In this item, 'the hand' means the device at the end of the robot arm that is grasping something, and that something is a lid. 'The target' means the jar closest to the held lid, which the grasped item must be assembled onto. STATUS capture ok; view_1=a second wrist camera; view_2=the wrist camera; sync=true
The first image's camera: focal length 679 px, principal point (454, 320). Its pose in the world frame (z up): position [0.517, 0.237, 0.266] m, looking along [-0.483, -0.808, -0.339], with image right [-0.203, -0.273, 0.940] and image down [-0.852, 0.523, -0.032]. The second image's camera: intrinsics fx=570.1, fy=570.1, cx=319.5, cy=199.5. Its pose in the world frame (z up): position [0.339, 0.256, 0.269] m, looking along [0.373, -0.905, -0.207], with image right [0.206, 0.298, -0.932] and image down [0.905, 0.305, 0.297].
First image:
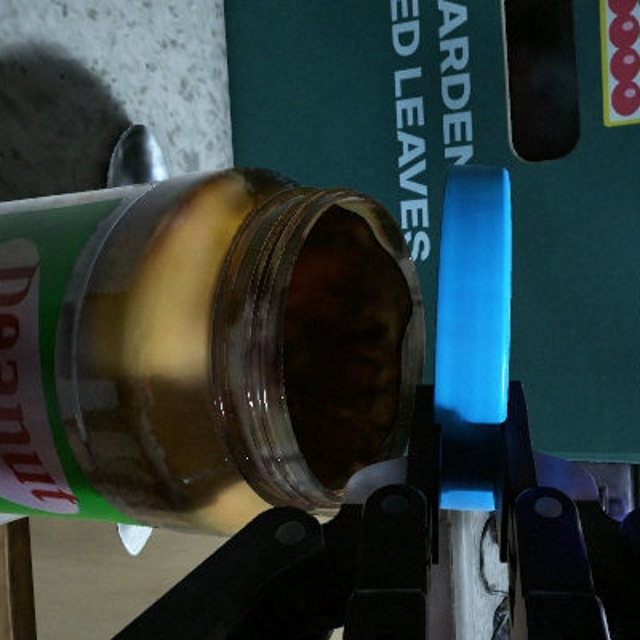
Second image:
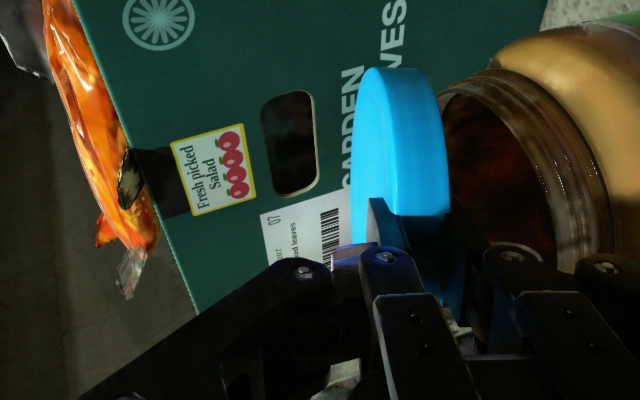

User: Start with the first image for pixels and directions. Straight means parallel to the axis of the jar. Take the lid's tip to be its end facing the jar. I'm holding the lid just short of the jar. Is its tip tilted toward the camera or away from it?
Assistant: Toward the camera.
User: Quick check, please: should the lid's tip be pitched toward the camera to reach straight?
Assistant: No
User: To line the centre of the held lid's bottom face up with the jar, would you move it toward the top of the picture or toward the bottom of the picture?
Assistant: down
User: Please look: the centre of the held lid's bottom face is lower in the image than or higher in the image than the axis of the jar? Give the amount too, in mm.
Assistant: higher, 2.2 mm
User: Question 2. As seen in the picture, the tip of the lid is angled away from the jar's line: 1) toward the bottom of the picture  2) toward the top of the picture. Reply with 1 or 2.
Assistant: 2
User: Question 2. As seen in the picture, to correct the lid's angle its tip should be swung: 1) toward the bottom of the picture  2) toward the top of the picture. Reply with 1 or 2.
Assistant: 1
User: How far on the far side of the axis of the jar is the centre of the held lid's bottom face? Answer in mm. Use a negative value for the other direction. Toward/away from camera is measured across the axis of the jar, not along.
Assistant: 10.6
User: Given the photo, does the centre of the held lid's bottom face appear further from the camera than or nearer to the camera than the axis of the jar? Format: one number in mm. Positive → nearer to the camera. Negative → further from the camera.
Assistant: -10.6
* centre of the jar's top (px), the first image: (367, 344)
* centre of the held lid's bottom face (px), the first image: (444, 334)
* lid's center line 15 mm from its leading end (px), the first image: (497, 336)
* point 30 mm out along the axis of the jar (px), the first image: (470, 342)
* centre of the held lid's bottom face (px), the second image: (411, 204)
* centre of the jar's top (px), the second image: (475, 207)
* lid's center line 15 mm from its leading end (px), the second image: (369, 205)
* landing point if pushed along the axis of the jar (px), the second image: (458, 189)
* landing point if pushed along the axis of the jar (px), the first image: (384, 336)
